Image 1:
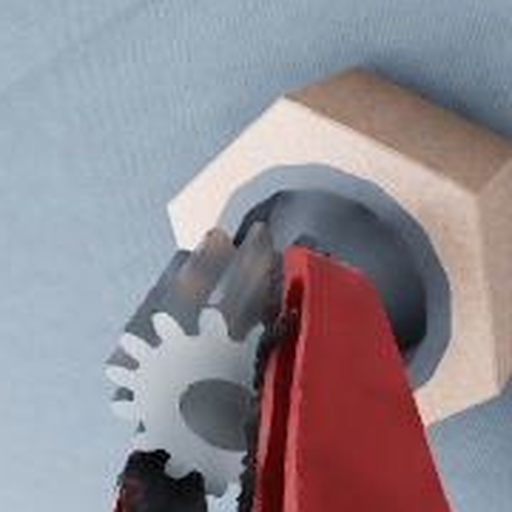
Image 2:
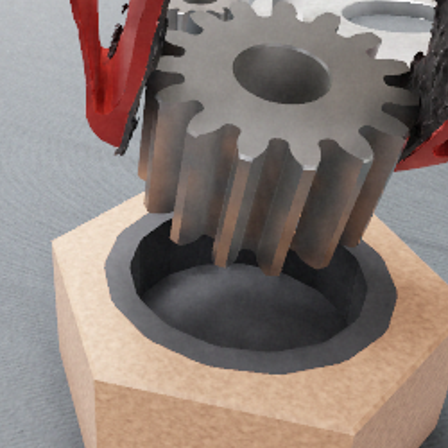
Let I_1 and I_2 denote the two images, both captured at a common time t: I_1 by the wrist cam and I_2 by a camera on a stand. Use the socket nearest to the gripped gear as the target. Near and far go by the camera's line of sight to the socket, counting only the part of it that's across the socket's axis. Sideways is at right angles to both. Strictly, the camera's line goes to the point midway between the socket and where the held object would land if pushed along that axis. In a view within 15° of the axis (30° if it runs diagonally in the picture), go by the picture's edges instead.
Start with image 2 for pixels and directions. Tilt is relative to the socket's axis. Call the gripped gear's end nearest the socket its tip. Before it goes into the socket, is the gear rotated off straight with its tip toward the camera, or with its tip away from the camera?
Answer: It's rotated with its tip away from the camera.
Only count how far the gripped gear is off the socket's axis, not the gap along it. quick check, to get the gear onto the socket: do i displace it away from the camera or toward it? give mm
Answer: toward the camera, 2.7 mm
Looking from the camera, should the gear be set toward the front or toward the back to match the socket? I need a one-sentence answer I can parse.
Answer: It should be set toward the front.
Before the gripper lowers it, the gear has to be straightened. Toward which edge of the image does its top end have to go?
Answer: Left
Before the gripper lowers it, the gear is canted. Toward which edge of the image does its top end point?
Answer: Right
